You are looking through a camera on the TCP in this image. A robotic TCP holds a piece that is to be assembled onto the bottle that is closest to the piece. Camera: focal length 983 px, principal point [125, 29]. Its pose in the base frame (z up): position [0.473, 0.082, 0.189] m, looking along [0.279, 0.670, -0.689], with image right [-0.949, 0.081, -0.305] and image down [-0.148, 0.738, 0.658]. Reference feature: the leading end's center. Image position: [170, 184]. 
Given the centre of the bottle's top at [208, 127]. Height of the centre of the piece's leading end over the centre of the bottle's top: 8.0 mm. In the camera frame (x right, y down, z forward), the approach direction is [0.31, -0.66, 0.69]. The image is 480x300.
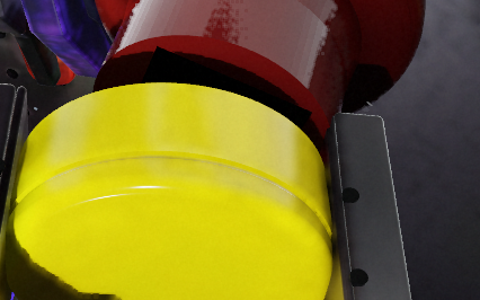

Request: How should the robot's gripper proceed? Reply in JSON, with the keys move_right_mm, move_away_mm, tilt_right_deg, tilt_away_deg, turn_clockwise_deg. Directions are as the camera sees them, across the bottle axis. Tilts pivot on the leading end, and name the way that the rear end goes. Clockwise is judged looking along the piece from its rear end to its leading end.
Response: {"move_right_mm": 2.2, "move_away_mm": -3.9, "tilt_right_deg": -13, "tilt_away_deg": 1, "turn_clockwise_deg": 0}
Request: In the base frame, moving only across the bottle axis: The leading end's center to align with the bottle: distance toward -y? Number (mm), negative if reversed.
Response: 3.2
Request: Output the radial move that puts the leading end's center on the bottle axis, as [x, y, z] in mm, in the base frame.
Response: [-3.1, -3.2, 0.0]
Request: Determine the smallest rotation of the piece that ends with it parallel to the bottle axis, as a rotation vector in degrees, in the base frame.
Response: [3, 13, 0]
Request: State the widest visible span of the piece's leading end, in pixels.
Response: 309
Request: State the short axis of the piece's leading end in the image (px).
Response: 183
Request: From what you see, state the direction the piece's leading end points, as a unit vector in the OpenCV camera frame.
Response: [0.08, -0.71, 0.70]
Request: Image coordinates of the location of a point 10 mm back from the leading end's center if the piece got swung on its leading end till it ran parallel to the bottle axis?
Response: [148, 247]
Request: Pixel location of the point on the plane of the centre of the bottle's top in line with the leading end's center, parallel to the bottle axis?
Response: [186, 139]
